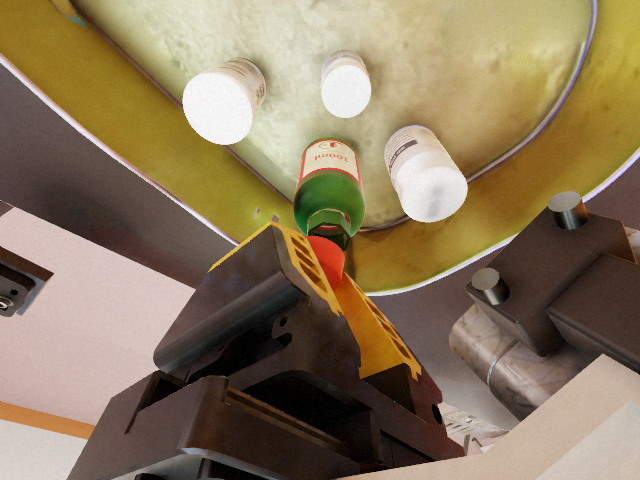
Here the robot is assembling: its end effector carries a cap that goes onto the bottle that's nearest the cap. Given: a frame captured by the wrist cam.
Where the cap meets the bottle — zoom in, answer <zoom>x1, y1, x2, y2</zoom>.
<zoom>230, 180, 360, 310</zoom>
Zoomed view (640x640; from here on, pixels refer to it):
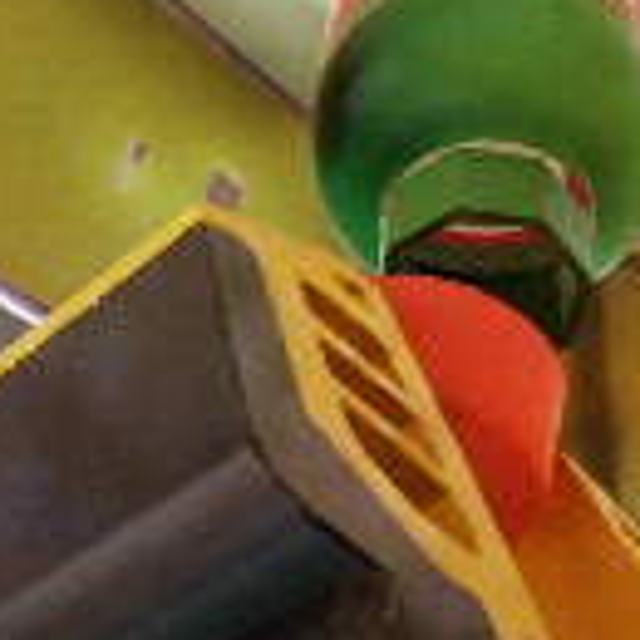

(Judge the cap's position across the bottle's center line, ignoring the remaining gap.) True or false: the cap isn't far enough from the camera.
False

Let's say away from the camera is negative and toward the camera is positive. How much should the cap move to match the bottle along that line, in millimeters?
+5.6 mm

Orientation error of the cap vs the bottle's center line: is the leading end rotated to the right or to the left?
right

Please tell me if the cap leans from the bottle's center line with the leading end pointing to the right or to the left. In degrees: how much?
right, 9.0°

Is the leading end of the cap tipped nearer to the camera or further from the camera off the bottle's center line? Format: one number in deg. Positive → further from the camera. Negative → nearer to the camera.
-7.8

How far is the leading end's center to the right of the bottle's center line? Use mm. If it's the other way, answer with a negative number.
-5.0

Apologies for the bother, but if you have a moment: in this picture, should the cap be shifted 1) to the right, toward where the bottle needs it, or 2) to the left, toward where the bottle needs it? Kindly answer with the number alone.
1
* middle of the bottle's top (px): [481, 296]
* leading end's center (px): [428, 369]
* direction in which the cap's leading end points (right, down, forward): [0.19, -0.71, 0.68]
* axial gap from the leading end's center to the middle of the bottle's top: 4.8 mm
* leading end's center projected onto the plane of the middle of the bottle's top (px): [430, 338]
